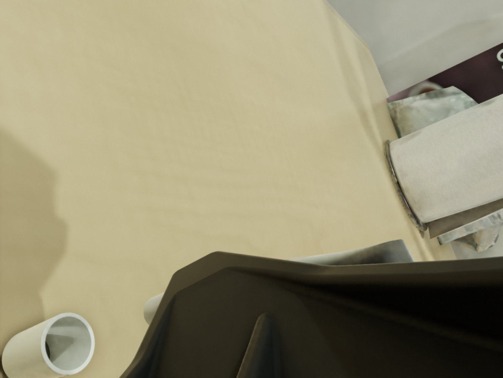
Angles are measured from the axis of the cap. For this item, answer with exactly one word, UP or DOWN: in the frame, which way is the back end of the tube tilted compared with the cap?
DOWN
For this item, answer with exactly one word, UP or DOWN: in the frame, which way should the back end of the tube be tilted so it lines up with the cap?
UP
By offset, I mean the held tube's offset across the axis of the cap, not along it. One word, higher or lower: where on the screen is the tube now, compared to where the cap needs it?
higher
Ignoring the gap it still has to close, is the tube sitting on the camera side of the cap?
No
